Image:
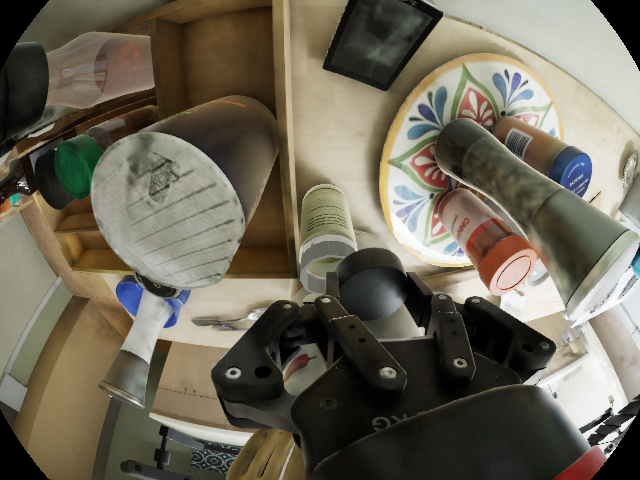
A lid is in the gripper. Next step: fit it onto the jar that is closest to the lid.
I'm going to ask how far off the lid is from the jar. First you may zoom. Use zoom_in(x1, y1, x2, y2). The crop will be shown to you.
zoom_in(260, 160, 500, 400)
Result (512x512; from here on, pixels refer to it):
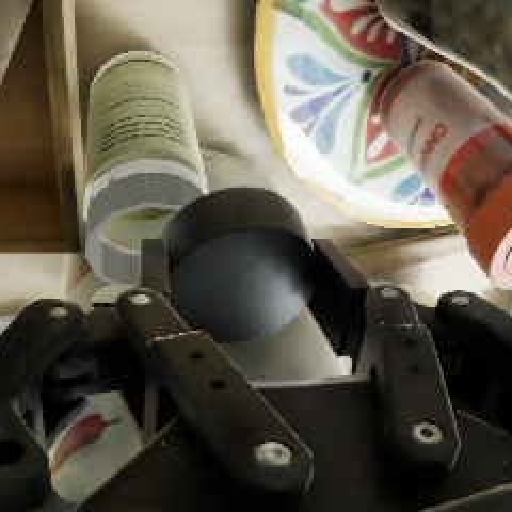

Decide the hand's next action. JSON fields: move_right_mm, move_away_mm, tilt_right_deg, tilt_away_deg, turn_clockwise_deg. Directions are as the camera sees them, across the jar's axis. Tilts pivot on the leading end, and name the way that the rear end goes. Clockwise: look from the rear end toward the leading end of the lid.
{"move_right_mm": -26.1, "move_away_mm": 0.0, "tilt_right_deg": -1, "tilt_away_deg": 6, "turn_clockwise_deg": 0}
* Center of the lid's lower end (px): (231, 249)
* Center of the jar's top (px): (151, 252)
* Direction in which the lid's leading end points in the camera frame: [-0.03, -0.52, 0.85]
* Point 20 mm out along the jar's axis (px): (155, 298)
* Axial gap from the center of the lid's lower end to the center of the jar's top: 4.6 mm
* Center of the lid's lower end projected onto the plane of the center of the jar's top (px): (228, 239)
